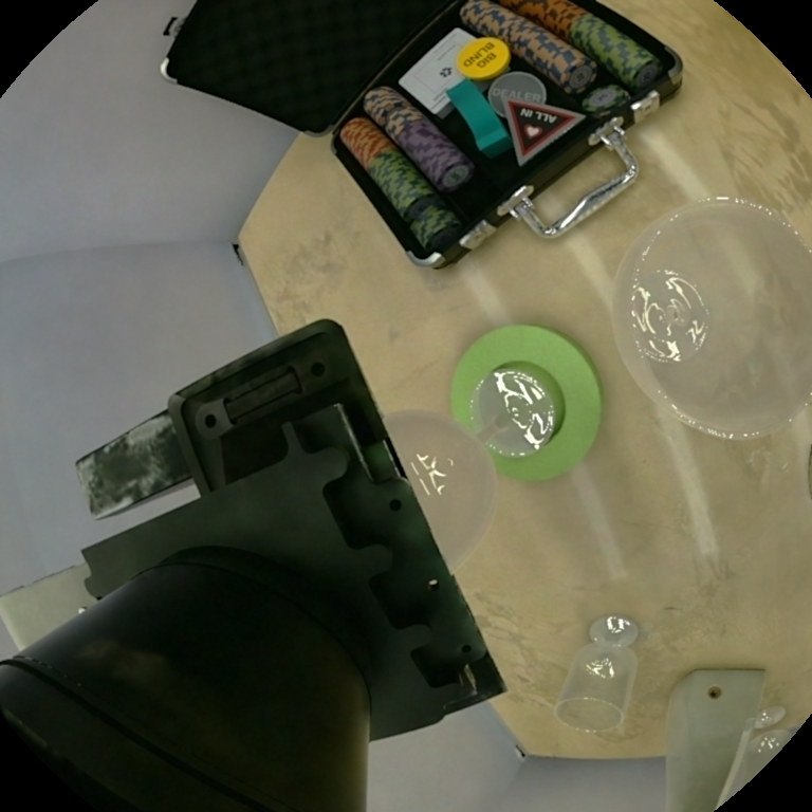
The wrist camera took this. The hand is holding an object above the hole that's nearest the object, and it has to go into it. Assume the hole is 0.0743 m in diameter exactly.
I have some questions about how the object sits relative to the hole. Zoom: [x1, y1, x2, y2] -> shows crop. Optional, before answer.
[370, 340, 610, 580]
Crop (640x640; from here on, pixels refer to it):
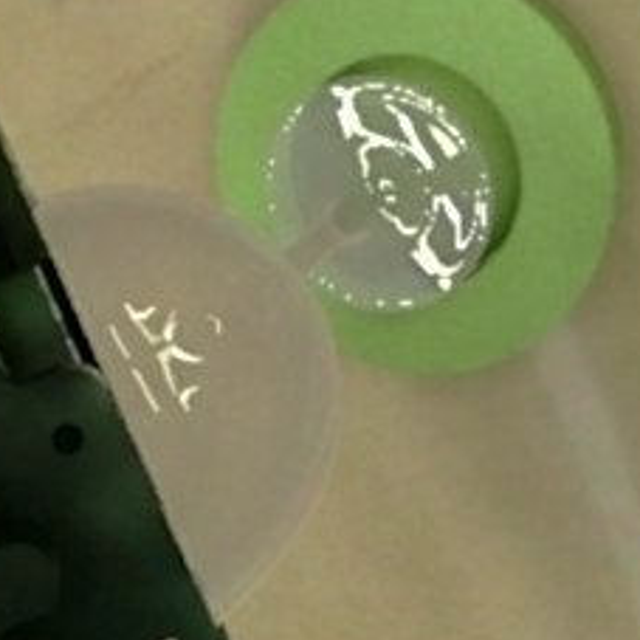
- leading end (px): (376, 195)
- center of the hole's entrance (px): (401, 177)
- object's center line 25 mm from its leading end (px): (347, 219)
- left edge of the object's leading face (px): (267, 174)
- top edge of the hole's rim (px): (411, 54)
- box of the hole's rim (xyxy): [290, 54, 521, 294]
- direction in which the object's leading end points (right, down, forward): [0.57, -0.25, 0.78]
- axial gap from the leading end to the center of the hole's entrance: 7 mm
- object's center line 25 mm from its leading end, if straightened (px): (345, 218)
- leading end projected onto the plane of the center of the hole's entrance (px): (383, 189)
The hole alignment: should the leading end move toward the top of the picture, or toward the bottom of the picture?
up
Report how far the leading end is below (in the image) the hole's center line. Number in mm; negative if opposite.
5
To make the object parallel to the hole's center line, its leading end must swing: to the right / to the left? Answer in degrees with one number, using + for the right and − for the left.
1
